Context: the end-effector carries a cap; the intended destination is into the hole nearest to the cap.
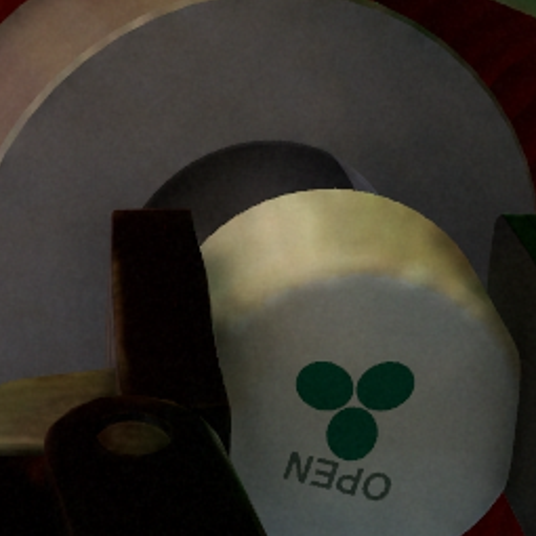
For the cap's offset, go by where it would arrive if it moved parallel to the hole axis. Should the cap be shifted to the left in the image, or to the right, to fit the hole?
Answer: It should be shifted to the right.
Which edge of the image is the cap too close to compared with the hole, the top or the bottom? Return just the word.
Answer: top
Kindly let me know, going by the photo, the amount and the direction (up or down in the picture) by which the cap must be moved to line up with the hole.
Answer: Down, 3 mm
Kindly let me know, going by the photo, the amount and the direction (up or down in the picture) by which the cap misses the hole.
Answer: Up, 3 mm
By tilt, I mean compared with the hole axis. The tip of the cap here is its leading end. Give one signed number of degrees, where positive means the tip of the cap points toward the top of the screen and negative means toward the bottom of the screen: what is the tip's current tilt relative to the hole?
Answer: 4
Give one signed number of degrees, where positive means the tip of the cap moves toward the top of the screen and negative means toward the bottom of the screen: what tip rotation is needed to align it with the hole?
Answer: -4
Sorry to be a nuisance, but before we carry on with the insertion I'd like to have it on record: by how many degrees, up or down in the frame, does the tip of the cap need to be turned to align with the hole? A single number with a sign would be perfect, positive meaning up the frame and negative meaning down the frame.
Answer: -4°
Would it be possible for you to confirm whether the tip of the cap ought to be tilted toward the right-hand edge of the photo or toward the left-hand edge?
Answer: It ought to be tilted toward the left-hand edge.
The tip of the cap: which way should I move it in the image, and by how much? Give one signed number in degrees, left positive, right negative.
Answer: 11°
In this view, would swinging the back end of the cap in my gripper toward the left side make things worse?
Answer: Yes
